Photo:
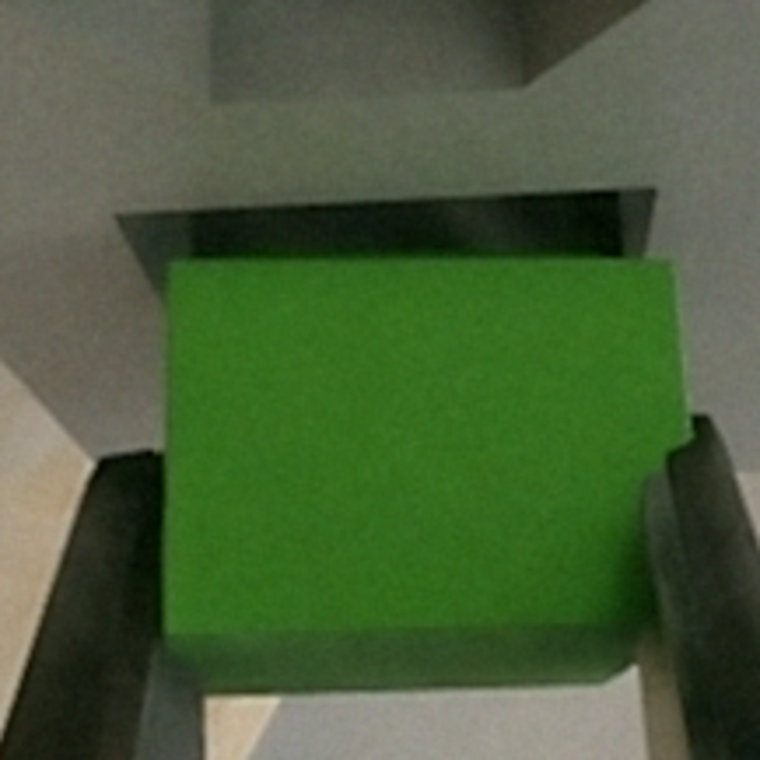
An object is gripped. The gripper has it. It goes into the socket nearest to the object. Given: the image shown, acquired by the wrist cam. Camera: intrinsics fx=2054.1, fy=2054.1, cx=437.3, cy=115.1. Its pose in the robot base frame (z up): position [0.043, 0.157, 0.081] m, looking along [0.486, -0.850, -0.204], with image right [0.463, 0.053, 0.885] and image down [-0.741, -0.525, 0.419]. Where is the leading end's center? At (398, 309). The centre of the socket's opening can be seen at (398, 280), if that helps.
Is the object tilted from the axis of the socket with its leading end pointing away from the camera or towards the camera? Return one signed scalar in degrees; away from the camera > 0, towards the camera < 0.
0.5
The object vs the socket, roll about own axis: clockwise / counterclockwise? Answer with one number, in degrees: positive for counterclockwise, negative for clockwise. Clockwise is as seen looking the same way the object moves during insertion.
-8.8
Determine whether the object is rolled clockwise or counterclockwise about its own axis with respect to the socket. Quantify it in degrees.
clockwise, 8.8°
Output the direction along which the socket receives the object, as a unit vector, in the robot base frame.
[0.85, 0.17, -0.50]
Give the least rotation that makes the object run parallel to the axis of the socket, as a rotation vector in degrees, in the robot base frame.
[0, 0, 0]
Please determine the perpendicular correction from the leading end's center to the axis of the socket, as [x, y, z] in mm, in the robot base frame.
[-0.3, 1.6, 0.1]
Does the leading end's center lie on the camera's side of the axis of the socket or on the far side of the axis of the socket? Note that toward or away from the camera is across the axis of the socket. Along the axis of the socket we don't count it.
far side
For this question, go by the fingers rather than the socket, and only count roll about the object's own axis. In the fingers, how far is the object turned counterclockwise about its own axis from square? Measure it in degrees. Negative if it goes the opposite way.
-9.5
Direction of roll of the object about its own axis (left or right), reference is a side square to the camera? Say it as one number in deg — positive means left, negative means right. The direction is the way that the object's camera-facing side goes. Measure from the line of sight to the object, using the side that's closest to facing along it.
-6.5
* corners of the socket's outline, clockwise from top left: (110, 213), (659, 186), (629, 333), (190, 354)
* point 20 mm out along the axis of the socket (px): (408, 575)
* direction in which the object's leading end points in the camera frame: [-0.04, -0.93, 0.38]
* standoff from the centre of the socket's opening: 1.6 mm
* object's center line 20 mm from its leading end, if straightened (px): (408, 604)
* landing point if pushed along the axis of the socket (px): (397, 287)
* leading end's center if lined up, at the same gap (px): (399, 302)
